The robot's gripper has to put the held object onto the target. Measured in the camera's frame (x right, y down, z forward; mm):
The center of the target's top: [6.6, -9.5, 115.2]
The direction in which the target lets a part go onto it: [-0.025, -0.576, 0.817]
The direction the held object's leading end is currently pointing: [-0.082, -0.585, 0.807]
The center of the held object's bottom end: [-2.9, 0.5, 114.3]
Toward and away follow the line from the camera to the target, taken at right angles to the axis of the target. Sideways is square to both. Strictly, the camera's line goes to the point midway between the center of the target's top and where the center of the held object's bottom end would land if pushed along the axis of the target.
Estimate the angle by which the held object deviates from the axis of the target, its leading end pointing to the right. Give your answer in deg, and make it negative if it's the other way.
-3

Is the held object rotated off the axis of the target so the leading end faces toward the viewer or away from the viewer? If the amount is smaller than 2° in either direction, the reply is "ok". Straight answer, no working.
ok

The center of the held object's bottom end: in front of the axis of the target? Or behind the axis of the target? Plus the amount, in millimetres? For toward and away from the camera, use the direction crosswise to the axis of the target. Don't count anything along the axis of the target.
7.0 mm behind

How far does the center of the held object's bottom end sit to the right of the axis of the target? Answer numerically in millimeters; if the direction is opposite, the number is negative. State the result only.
-10.1
